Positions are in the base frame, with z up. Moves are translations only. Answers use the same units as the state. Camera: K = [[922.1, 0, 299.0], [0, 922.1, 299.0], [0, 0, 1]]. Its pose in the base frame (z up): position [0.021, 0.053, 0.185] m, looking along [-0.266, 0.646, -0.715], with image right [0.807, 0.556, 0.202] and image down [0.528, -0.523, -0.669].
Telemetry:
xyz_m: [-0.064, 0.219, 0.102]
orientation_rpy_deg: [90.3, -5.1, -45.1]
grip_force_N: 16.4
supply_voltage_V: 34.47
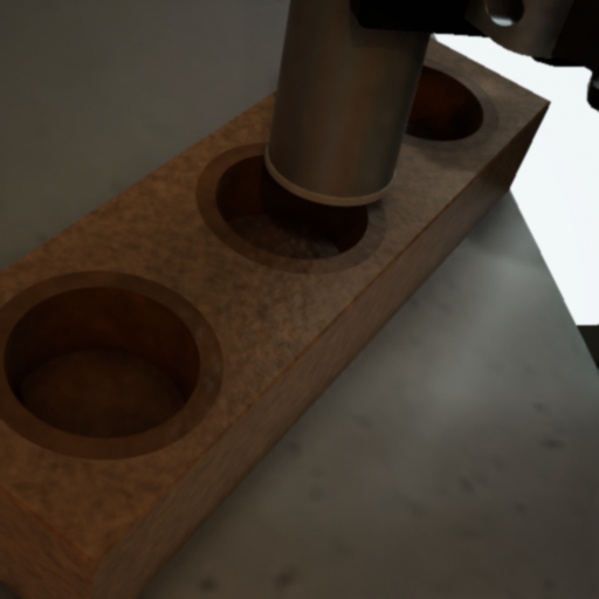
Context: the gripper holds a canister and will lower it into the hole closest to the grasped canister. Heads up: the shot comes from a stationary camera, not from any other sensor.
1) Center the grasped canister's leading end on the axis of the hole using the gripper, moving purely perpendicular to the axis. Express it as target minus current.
[-0.002, -0.011, 0.000]
